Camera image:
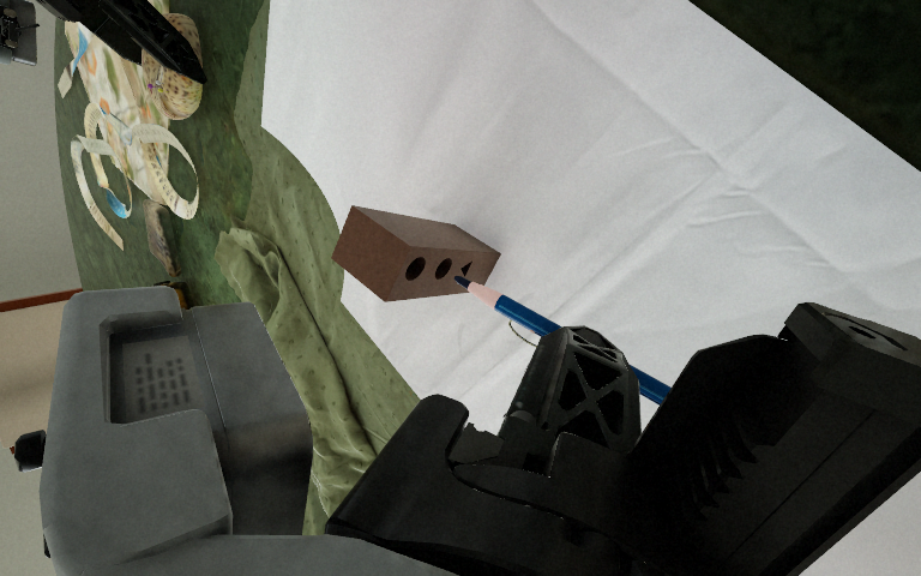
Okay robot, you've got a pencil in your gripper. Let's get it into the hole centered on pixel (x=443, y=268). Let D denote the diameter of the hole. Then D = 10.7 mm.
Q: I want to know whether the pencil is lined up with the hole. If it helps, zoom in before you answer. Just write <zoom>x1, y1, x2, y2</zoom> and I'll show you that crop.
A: <zoom>410, 210, 540, 340</zoom>
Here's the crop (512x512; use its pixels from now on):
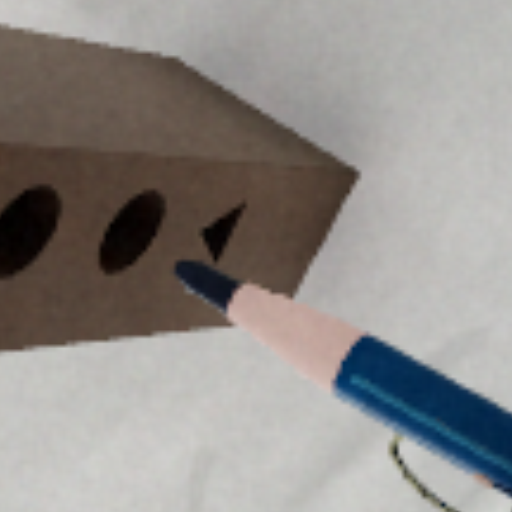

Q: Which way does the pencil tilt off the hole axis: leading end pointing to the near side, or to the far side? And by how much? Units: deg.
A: Near side, 2 degrees

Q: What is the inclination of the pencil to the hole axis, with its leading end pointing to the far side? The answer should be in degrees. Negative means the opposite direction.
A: -2

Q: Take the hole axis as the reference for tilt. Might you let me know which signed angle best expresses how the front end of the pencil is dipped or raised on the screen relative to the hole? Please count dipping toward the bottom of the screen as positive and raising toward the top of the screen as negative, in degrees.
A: +5°

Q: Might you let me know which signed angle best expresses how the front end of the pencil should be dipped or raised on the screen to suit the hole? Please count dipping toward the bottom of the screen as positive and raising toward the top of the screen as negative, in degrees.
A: -5°

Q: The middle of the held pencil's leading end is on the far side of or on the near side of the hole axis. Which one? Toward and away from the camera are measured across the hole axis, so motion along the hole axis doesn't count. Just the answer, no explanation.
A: Near side
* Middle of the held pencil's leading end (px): (175, 264)
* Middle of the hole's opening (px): (132, 232)
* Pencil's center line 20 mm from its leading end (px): (339, 358)
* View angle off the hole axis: 62 degrees
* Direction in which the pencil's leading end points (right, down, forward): [-0.80, -0.46, 0.38]
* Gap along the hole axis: 10 mm
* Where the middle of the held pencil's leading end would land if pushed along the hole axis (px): (101, 213)
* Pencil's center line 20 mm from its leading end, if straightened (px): (328, 372)
